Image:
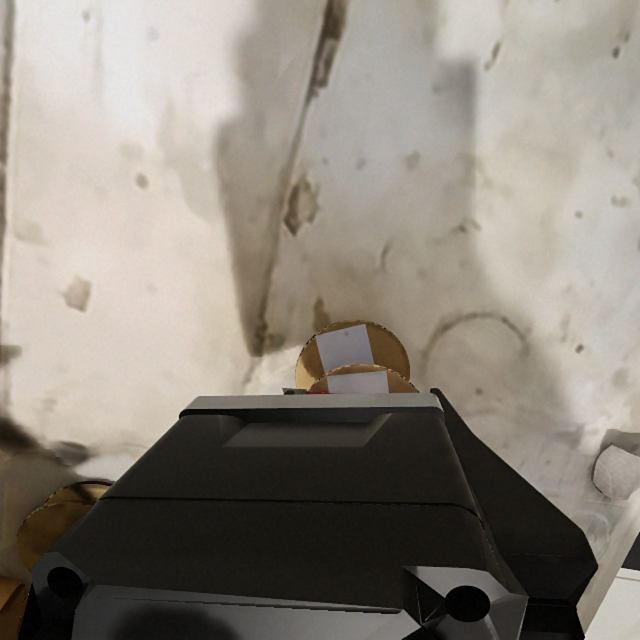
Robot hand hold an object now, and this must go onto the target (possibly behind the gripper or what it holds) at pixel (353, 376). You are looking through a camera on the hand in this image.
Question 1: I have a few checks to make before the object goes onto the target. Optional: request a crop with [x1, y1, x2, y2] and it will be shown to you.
[210, 210, 510, 510]
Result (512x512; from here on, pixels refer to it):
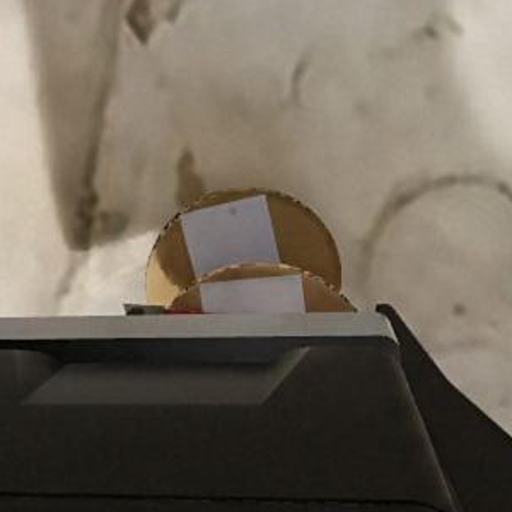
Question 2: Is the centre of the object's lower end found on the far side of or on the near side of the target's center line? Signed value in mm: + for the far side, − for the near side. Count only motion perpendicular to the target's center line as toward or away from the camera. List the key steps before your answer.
Leading end at (261, 375), target at (244, 284)
Gap along the axis ≈ 32.0 mm
Pushed straight on, it lands at (241, 315)
Its miss has a component of 29.0 px to the far side
Scale that way ≈ 3.21 px/mm
Offset = 29.0 / 3.21 = 9.0 mm
=> 9.0
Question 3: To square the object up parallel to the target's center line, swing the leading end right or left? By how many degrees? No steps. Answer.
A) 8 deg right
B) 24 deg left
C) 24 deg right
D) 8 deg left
D
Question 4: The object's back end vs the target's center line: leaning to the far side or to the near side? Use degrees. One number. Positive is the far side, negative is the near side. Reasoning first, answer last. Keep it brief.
Leading end at (261, 375)
10 mm back along its center line: (260, 392)
If it were straight, that would be at (269, 398)
The difference has a component of 8.3 px to the near side
At about 3.83 px/mm, that's 8.3 / 3.83 = 2.2 mm
Its back end leans asin(2.2 / 10) = 13° that way, so its leading end points to the far side
=> -13
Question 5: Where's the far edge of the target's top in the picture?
(273, 367)
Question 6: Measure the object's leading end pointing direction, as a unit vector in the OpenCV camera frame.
[0.13, -0.12, 0.98]
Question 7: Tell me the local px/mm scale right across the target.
3.6
